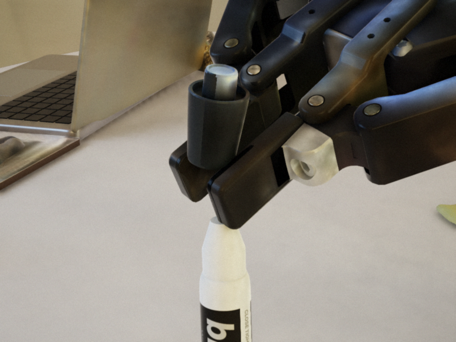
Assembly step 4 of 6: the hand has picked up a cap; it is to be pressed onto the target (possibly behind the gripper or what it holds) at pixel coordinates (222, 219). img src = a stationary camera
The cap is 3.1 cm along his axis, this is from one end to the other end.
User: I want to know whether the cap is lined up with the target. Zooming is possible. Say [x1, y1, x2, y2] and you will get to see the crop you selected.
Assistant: [110, 40, 300, 230]
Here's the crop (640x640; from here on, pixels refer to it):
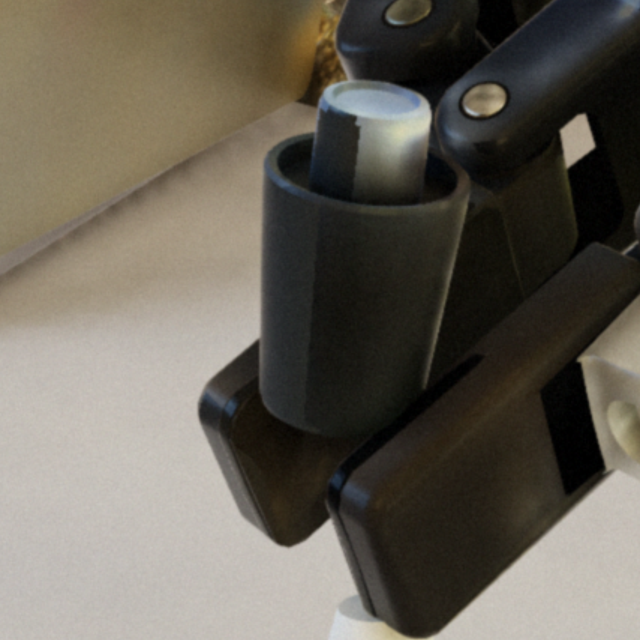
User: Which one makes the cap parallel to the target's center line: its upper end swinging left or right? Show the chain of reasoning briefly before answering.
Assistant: Leading end at [339, 401]
30 mm back along its center line: [375, 103]
If it were straight, that would be at [327, 88]
The difference has a component of 47.6 px right
At about 11.04 px/mm, that's 47.6 / 11.04 = 4.3 mm
Its upper end leans asin(4.3 / 30) = 8° that way, so its leading end points left
Answer: left
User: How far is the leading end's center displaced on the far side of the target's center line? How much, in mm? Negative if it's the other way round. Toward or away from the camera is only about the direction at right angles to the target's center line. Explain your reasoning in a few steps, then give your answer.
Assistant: Leading end at [339, 401], target at [379, 606]
Gap along the axis ≈ 20.7 mm
Pushed straight on, it lands at [347, 605]
Its miss has a component of 1.8 px away from the camera
Scale that way ≈ 3.82 px/mm
Offset = 1.8 / 3.82 = 0.5 mm
Answer: 0.5
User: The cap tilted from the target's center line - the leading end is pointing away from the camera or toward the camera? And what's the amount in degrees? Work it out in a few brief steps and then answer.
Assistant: If it were straight, the cap would be seen about 72° from end-on
It's seen about 64° from end-on
Its upper end leans 72 - 64 = 8° toward the camera, so its leading end points away from the camera
Answer: away, 8 degrees
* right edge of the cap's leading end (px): [420, 409]
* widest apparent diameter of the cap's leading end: 163 px
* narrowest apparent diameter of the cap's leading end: 73 px
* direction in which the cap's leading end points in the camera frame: [-0.12, 0.88, 0.45]
